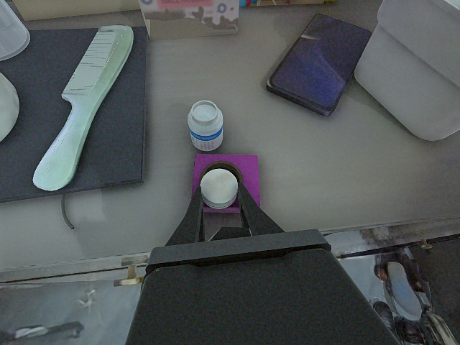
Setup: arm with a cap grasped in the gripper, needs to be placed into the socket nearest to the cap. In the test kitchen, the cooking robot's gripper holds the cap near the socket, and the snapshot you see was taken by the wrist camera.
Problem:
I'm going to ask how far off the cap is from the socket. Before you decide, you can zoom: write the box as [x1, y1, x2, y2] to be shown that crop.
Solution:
[160, 140, 280, 260]
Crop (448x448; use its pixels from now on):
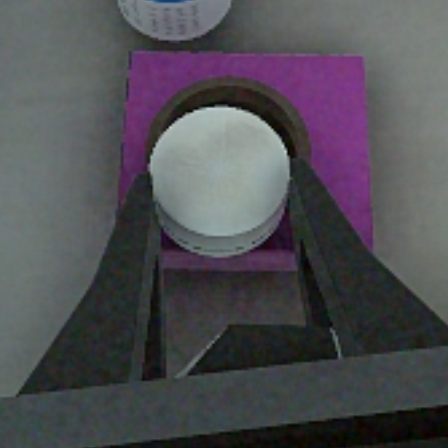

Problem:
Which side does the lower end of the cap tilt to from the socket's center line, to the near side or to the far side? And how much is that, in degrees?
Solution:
0.4° to the far side

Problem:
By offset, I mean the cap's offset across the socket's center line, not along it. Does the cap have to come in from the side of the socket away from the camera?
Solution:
No

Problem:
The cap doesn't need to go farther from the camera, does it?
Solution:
Yes, it does.

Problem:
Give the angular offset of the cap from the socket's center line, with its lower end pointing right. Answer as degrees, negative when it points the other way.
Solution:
-1.4

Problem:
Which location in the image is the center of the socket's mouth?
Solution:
(228, 149)

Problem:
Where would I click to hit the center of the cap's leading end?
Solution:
(219, 190)

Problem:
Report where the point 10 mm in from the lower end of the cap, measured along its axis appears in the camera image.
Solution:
(220, 172)

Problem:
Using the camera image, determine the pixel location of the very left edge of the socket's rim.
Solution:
(156, 150)

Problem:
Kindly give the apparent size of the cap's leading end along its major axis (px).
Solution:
136

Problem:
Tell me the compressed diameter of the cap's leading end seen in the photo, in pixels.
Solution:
127

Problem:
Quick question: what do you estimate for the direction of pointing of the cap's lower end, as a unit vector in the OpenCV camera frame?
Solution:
[-0.06, 0.42, 0.91]

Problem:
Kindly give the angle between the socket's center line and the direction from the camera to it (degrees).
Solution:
23.0

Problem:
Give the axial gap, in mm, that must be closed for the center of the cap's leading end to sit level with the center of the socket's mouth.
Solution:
5.2 mm

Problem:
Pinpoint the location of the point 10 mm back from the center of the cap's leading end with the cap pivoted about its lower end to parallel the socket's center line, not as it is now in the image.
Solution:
(218, 172)

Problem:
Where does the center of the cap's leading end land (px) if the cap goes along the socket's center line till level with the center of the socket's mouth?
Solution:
(219, 199)
